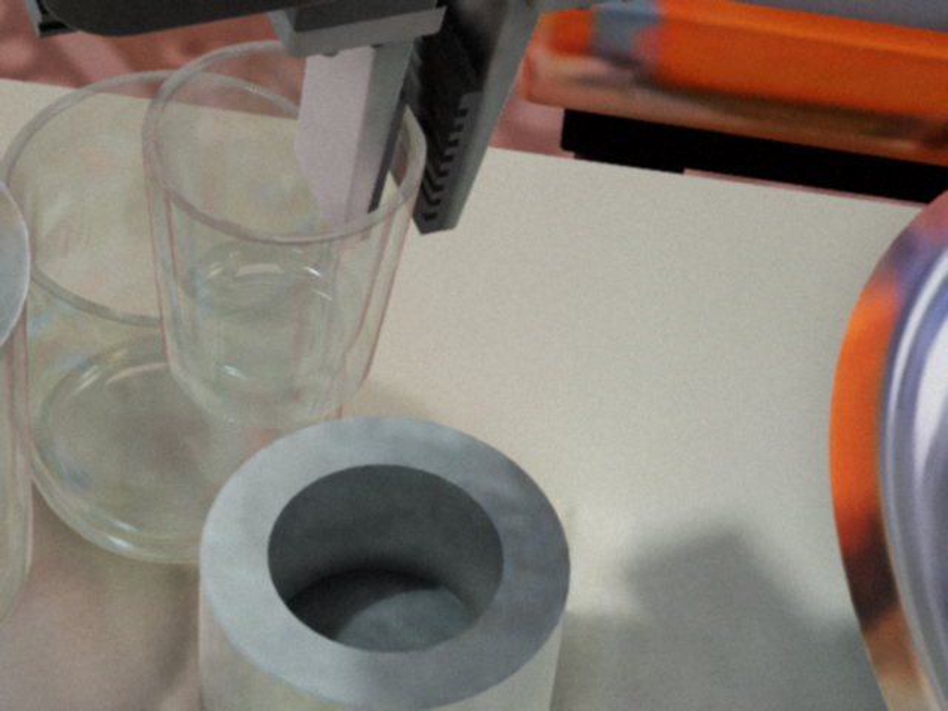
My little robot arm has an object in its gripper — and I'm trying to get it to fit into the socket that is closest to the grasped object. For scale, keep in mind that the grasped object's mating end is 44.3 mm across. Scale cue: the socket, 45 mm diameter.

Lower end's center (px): [268, 351]
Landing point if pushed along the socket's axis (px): [263, 485]
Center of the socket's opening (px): [385, 556]
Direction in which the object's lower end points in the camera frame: [-0.10, 0.65, 0.75]
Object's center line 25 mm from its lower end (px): [275, 259]
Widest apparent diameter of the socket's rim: 236 px
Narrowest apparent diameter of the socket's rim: 186 px
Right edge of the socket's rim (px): [503, 562]
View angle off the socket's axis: 38°
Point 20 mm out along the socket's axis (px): [391, 490]
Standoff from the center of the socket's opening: 39.2 mm

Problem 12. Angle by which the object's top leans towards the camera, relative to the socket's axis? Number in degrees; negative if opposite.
+1

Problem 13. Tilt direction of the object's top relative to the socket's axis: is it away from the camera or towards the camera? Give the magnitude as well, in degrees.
1° towards

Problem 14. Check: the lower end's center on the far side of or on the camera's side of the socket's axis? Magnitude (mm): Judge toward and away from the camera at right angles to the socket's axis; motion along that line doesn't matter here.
15.6 mm to the far side
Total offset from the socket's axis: 28.7 mm
